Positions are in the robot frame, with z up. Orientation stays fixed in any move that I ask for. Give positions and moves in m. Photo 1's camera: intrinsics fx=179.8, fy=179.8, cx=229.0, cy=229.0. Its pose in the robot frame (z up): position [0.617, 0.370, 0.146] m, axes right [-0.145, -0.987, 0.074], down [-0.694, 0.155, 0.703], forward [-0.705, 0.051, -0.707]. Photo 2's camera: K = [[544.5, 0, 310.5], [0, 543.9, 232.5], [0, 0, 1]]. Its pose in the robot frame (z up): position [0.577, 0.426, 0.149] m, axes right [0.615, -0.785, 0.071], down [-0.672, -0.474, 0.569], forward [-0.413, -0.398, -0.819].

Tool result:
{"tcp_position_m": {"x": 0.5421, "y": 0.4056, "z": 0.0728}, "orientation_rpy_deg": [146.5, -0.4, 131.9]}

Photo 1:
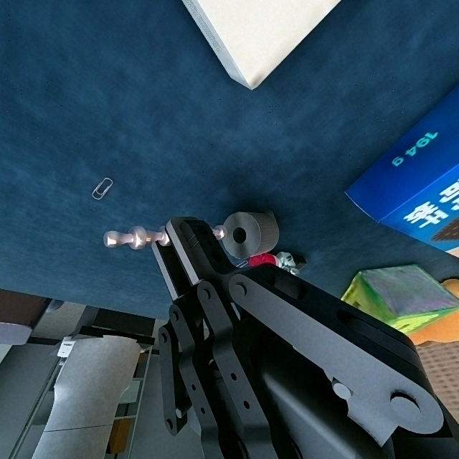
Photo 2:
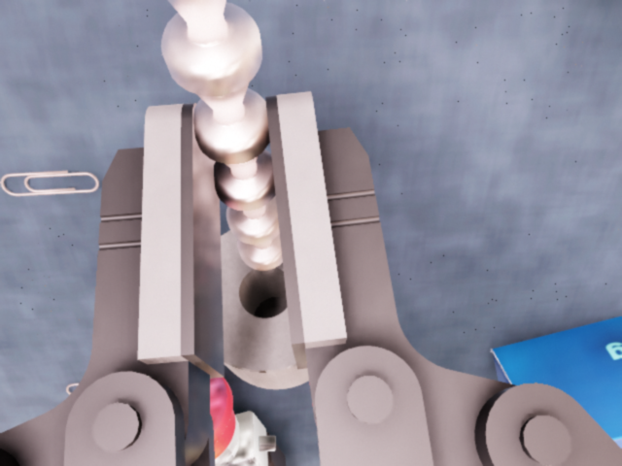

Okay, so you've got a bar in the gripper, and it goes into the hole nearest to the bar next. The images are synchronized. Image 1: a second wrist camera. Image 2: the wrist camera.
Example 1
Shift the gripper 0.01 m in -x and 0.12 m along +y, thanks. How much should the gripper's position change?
{"x": -0.0100, "y": 0.1200, "z": 0.0000}
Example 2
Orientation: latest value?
[146.5, -0.4, 131.9]
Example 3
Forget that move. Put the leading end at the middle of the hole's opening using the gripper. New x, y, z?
{"x": 0.5243, "y": 0.3925, "z": 0.0623}
